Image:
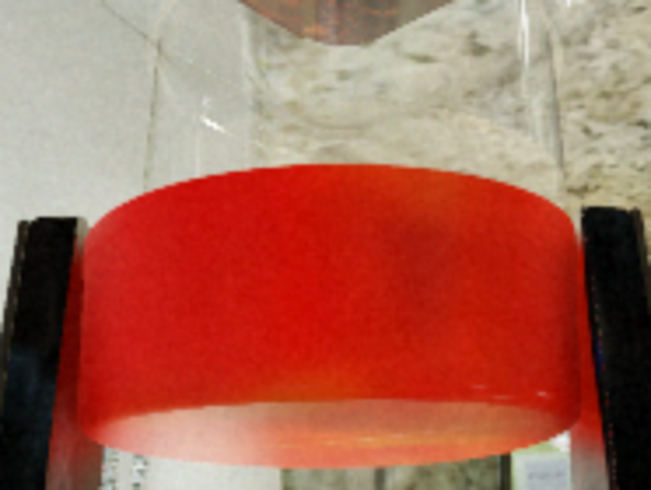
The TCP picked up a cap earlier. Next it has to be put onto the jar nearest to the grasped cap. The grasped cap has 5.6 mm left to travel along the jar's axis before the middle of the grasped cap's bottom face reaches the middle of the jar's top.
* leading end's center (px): (330, 249)
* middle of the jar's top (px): (354, 213)
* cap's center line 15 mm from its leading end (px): (331, 377)
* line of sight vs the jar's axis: 64°
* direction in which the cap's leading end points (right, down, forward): [0.00, -0.97, 0.26]
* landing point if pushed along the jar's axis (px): (330, 205)
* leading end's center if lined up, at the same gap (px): (354, 257)
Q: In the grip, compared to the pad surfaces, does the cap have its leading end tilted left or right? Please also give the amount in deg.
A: 0°
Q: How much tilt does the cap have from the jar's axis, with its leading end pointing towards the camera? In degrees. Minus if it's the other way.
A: 6
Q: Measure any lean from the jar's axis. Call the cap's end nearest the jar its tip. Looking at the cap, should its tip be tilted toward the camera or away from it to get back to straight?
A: away
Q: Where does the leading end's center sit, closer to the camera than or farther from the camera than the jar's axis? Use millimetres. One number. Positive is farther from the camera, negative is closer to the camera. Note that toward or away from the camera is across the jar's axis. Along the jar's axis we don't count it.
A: -2
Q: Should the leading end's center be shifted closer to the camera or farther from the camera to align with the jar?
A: farther
